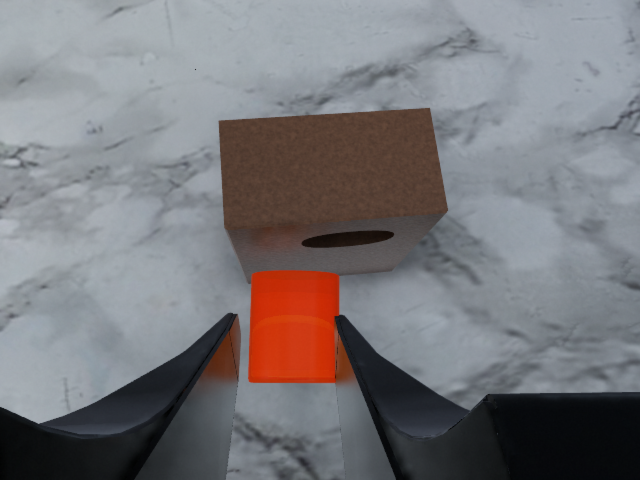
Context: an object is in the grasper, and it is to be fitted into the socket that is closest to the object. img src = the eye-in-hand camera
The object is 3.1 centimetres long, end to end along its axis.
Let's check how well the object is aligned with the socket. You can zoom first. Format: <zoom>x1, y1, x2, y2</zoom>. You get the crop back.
<zoom>160, 140, 460, 440</zoom>
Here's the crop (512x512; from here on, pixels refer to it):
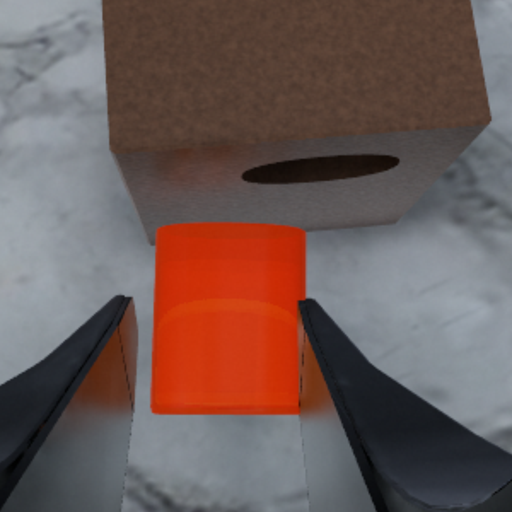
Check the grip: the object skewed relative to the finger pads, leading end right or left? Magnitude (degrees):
0°
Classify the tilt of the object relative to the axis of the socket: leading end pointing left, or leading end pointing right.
Right
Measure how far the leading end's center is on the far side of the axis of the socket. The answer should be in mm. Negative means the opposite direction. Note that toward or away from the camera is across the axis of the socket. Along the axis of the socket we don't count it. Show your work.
Leading end at [231, 230], socket at [320, 169]
Gap along the axis ≈ 8.5 mm
Pushed straight in, it lands at [227, 184]
Its miss has a component of 4.4 px farther from the camera
Scale that way ≈ 1.45 px/mm
Offset = 4.4 / 1.45 = 3.0 mm
Answer: 3.0
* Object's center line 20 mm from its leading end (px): [229, 347]
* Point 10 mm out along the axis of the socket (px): [327, 225]
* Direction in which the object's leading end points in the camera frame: [0.01, -0.96, 0.27]
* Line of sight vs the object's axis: 78°
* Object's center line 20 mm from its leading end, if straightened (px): [242, 346]
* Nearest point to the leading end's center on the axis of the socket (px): [326, 217]
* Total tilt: 6°
